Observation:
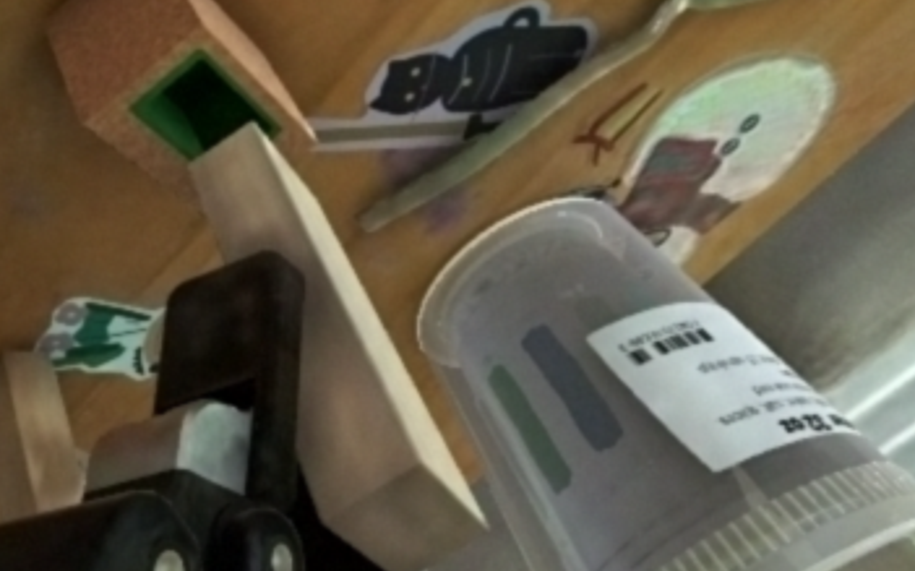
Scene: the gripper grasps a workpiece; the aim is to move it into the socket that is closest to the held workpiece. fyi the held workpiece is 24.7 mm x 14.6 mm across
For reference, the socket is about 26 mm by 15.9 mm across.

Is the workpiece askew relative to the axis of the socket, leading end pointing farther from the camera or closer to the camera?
Farther
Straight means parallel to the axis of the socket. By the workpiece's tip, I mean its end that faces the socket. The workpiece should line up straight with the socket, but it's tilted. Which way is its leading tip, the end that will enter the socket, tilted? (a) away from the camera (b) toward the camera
a
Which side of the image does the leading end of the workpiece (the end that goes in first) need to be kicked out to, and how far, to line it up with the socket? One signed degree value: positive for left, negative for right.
3°
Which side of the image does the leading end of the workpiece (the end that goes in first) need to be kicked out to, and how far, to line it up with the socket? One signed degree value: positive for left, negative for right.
3°
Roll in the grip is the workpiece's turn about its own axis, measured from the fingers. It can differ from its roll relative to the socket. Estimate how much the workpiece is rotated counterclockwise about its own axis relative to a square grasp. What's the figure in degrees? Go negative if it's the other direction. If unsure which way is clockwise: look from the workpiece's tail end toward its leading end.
-6
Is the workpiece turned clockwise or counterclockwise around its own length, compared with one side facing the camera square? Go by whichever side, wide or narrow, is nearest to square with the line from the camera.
Counterclockwise
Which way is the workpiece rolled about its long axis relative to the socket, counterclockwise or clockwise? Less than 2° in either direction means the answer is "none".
Clockwise
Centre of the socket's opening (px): (209, 119)
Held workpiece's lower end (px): (253, 182)
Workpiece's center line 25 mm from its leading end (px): (293, 269)
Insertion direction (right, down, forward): [-0.38, -0.66, 0.64]
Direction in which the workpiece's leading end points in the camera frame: [-0.30, -0.62, 0.73]
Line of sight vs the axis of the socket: 41°
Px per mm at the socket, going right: 5.0
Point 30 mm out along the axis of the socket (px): (261, 218)
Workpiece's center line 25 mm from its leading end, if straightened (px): (304, 276)
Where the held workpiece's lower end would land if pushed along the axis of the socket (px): (218, 116)
